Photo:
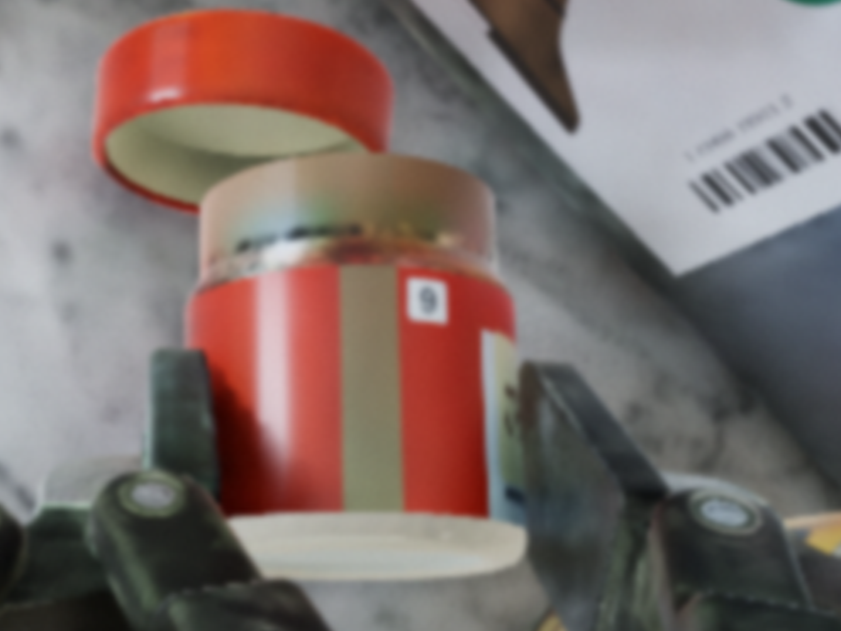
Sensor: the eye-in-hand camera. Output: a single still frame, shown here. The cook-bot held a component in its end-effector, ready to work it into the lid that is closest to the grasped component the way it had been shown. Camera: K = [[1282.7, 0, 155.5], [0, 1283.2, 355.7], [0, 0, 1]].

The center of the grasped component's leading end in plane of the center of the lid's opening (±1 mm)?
no

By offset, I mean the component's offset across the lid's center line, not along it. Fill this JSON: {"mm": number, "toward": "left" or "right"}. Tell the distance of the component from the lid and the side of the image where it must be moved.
{"mm": 15.6, "toward": "left"}

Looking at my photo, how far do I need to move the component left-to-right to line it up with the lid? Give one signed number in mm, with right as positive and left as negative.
-15.6 mm

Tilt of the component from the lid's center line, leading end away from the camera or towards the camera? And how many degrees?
0.7° towards

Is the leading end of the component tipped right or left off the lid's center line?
left

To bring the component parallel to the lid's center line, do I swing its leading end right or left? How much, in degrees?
4.3° right

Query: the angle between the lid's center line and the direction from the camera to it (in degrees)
66.5

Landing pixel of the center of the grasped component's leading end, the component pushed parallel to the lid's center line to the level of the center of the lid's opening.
(348, 155)

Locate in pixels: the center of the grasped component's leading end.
(344, 210)

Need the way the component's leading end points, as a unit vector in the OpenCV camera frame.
[0.02, -0.97, 0.25]

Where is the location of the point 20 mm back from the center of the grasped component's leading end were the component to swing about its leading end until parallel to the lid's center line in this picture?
(336, 348)

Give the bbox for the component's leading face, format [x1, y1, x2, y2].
[200, 151, 494, 257]

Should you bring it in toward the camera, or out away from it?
Out away from it

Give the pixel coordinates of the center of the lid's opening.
(238, 166)
